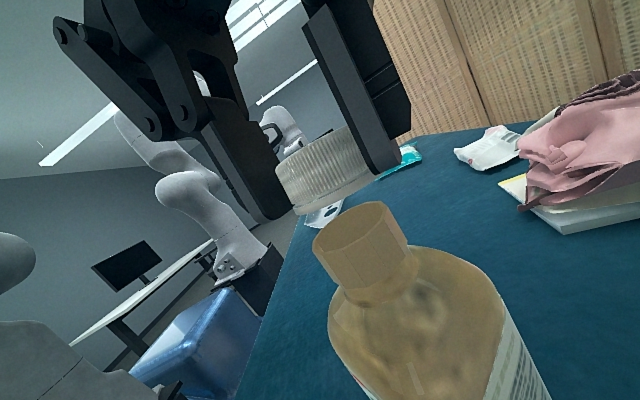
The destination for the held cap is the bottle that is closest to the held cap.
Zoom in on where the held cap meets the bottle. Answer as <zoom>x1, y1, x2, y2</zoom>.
<zoom>260, 100, 450, 290</zoom>
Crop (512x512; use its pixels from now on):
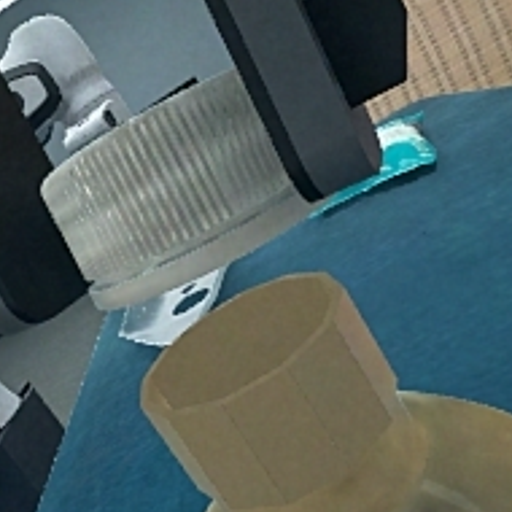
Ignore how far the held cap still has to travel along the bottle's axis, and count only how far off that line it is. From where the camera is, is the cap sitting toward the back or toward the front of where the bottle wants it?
back
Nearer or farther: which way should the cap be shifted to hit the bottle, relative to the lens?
Nearer
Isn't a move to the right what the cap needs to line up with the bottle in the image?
No
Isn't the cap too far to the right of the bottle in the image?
Yes
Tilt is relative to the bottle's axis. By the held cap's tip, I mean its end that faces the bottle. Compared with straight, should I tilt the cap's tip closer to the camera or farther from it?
Farther from the camera.
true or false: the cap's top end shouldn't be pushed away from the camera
true
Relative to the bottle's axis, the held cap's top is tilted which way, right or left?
Right
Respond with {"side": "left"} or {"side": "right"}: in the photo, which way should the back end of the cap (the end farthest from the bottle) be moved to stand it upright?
{"side": "left"}
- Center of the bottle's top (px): (234, 337)
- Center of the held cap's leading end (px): (215, 244)
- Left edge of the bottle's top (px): (137, 397)
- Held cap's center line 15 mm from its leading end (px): (166, 149)
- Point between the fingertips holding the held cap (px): (160, 206)
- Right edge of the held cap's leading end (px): (337, 180)
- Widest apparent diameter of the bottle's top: 235 px
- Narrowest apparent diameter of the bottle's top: 89 px
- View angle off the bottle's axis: 68 deg
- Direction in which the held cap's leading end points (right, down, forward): [0.47, 0.87, 0.13]
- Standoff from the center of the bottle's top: 12 mm
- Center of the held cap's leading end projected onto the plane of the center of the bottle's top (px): (257, 311)
